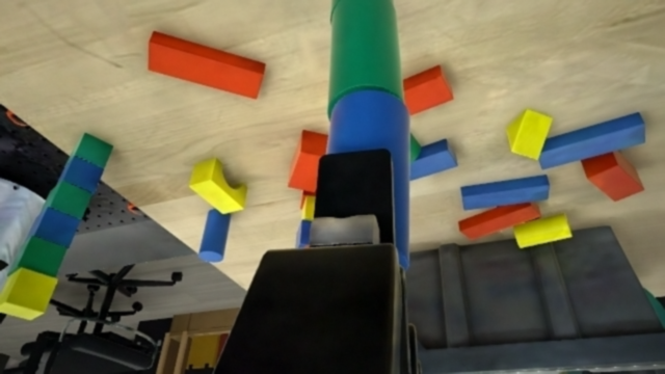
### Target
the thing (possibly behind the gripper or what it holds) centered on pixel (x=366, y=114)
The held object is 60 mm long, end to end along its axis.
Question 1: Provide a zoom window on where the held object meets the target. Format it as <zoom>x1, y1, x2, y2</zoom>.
<zoom>300, 50, 440, 190</zoom>
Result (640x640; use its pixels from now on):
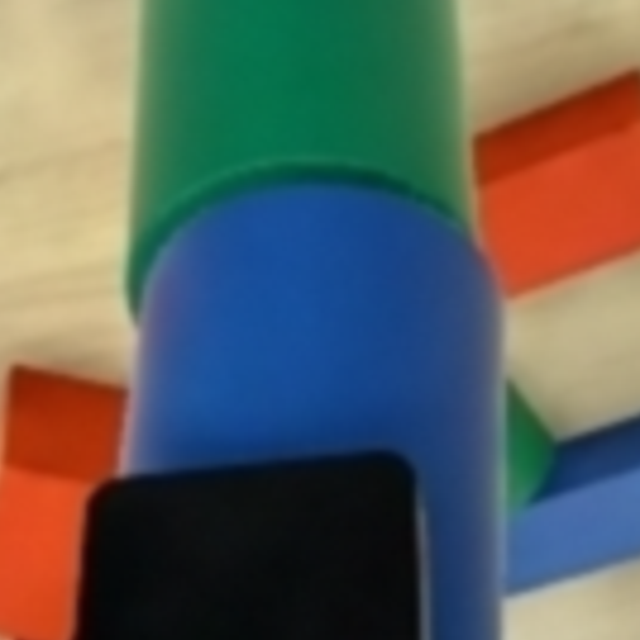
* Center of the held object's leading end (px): [323, 312]
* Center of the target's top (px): [303, 295]
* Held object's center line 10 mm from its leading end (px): [316, 404]
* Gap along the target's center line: 2.5 mm

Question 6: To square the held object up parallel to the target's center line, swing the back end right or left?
Right

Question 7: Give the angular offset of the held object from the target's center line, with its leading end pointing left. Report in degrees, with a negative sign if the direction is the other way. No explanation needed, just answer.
-4

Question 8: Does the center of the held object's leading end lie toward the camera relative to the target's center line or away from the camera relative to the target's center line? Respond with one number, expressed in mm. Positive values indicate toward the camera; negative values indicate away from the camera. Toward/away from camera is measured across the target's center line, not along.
0.5
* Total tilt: 4 degrees
